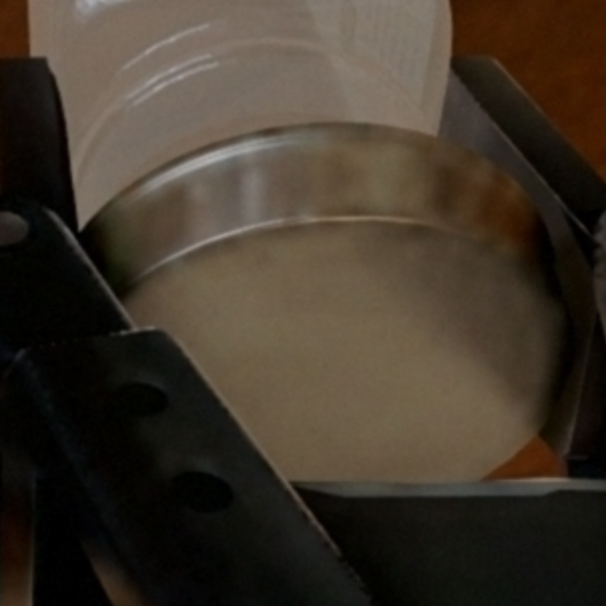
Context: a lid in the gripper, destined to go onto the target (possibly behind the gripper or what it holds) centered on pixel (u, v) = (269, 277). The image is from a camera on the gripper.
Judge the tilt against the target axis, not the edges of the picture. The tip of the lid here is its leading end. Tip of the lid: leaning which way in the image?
Right
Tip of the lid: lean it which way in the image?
Left
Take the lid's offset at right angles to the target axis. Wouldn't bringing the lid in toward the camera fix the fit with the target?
No
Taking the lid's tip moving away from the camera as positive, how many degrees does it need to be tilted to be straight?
11°
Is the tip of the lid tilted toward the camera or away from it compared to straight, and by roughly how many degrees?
Toward the camera, 11°
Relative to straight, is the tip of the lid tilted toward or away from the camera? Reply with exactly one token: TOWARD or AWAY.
TOWARD
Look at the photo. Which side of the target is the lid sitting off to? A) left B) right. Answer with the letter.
B
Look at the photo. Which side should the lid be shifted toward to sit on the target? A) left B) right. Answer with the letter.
A
